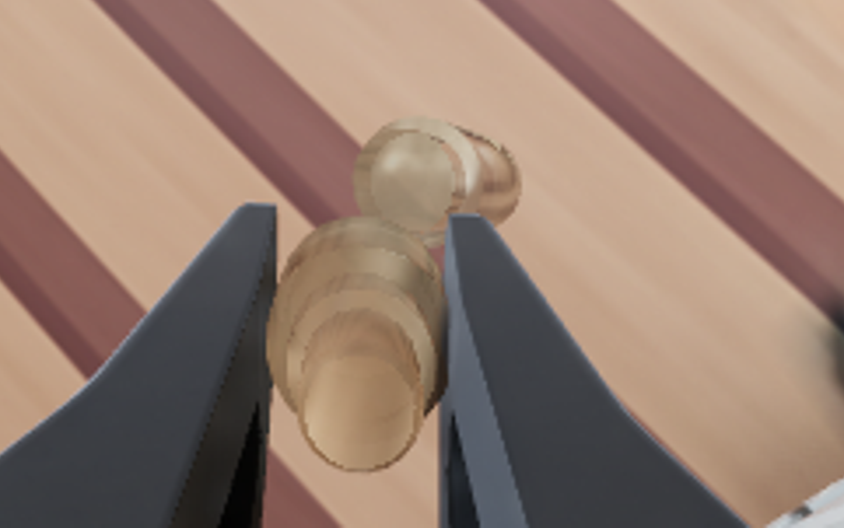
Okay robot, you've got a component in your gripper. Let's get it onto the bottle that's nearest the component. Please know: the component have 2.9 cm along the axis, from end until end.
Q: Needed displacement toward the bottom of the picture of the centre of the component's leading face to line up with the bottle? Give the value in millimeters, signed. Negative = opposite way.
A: -9.7

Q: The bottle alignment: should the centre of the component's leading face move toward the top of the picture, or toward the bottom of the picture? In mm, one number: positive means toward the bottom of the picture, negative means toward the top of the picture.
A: -9.7

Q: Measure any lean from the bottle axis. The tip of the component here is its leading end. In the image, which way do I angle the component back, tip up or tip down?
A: Tip down

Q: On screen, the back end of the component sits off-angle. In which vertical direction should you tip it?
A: Up

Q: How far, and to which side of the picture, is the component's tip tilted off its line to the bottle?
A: 11° to the left

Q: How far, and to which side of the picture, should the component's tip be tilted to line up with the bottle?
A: 11° to the right

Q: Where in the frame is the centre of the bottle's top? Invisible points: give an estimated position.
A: (402, 181)

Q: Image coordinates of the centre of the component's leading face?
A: (361, 302)

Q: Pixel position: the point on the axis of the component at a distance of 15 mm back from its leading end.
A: (360, 350)

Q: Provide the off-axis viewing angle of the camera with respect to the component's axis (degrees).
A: 13

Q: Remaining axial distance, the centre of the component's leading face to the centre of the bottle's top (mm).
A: Hard to tell when looking along the axis: roughly 18 to 33 mm. A look from the side would help.

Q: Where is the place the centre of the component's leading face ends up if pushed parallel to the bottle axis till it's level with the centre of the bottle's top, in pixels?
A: (406, 282)

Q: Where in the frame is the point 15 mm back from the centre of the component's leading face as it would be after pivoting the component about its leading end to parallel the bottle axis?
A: (321, 318)
